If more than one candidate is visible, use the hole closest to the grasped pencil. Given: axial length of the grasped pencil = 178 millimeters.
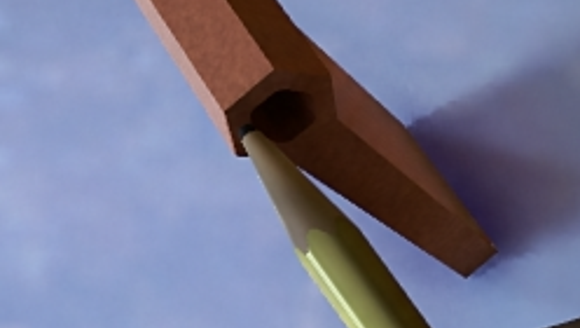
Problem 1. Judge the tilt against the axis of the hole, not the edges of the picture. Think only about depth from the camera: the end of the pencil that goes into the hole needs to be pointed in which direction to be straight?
Away from the camera

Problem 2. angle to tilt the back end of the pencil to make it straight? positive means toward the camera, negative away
+19°

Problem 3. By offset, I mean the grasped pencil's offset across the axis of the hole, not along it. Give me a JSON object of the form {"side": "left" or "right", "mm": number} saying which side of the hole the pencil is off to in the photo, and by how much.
{"side": "left", "mm": 4.4}

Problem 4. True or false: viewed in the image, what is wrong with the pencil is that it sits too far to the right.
False

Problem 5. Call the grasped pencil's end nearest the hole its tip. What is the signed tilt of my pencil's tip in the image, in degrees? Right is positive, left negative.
-2°

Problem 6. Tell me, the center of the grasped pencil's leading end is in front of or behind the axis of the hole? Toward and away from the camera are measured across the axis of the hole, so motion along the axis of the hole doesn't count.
in front

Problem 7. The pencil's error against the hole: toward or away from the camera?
Toward
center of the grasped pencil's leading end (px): (243, 125)
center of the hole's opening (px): (283, 116)
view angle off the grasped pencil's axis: 66 degrees
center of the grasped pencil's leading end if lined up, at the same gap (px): (289, 125)
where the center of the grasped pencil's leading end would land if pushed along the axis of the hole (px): (237, 116)
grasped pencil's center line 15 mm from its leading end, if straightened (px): (302, 215)
